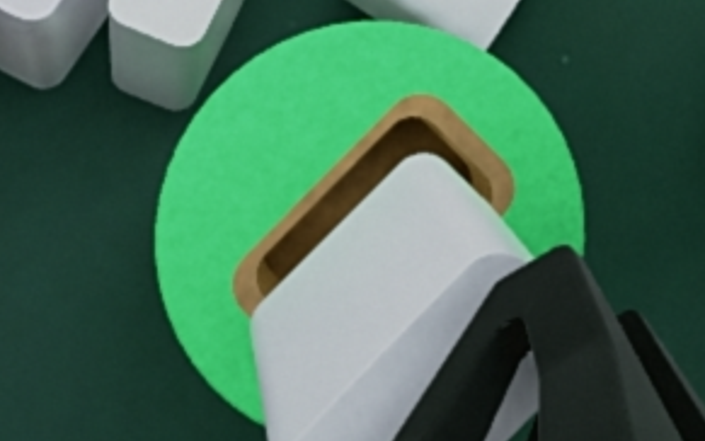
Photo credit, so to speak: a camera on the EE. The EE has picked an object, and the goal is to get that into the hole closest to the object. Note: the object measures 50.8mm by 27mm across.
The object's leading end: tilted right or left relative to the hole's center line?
Left
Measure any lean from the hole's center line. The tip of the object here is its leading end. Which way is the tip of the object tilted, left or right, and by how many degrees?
Left, 7 degrees
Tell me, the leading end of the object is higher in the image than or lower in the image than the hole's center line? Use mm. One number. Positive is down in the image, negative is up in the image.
+3.0
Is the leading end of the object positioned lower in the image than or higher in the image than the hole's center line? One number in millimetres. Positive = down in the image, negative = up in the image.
+3.0
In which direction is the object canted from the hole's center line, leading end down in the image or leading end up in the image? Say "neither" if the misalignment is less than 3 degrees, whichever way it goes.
Up
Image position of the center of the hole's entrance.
(376, 235)
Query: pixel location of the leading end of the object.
(377, 275)
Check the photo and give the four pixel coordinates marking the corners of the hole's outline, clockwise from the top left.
(413, 103), (505, 194), (339, 369), (242, 277)
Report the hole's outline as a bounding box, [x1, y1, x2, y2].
[242, 103, 505, 369]
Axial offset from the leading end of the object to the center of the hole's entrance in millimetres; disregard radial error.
Unclear when looking along the axis: probably 13 to 39 mm. A side view would settle it.
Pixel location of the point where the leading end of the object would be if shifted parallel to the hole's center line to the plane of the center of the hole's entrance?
(368, 248)
